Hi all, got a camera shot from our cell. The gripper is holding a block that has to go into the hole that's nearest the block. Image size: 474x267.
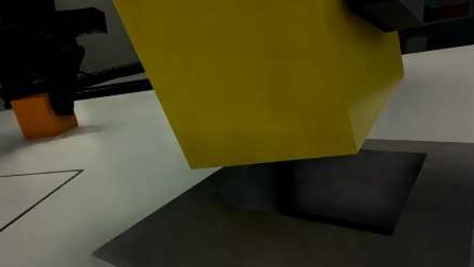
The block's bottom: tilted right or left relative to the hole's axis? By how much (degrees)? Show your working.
Bottom at (296, 123)
20 mm back along its center line: (270, 40)
If it were straight, that would be at (291, 34)
The difference has a component of 21.0 px left
At about 4.7 px/mm, that's 21.0 / 4.7 = 4.5 mm
Its tail end leans asin(4.5 / 20) = 13° that way, so its bottom points right
Final answer: 13° right

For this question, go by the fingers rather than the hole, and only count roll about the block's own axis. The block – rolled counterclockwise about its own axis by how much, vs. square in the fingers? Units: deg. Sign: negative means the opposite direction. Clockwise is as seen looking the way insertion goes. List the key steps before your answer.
Across its bottom, its midline runs from (232, 134) to (385, 107)
Square in the fingers, that would run from (232, 134) to (385, 108)
So it's rolled about 1° counterclockwise
Final answer: 1

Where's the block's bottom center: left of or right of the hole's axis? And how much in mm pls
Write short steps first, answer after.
Bottom at (296, 123), hole at (318, 175)
Gap along the axis ≈ 13.1 mm
Pushed straight in, it lands at (298, 172)
Its miss has a component of 19.1 px left
Scale that way ≈ 4.11 px/mm
Offset = 19.1 / 4.11 = 4.6 mm
Final answer: 4.6 mm left

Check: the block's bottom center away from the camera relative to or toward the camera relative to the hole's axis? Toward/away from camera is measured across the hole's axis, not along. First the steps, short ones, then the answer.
Bottom at (296, 123), hole at (318, 175)
Gap along the axis ≈ 13.1 mm
Pushed straight in, it lands at (298, 172)
Its miss has a component of 4.0 px away from the camera
Scale that way ≈ 1.56 px/mm
Offset = 4.0 / 1.56 = 2.6 mm
Final answer: Away

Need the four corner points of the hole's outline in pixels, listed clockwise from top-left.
(204, 199), (280, 144), (427, 153), (391, 236)

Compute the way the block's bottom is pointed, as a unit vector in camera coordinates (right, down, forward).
[0.39, 0.84, 0.38]

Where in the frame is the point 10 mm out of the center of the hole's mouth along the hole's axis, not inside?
(317, 137)
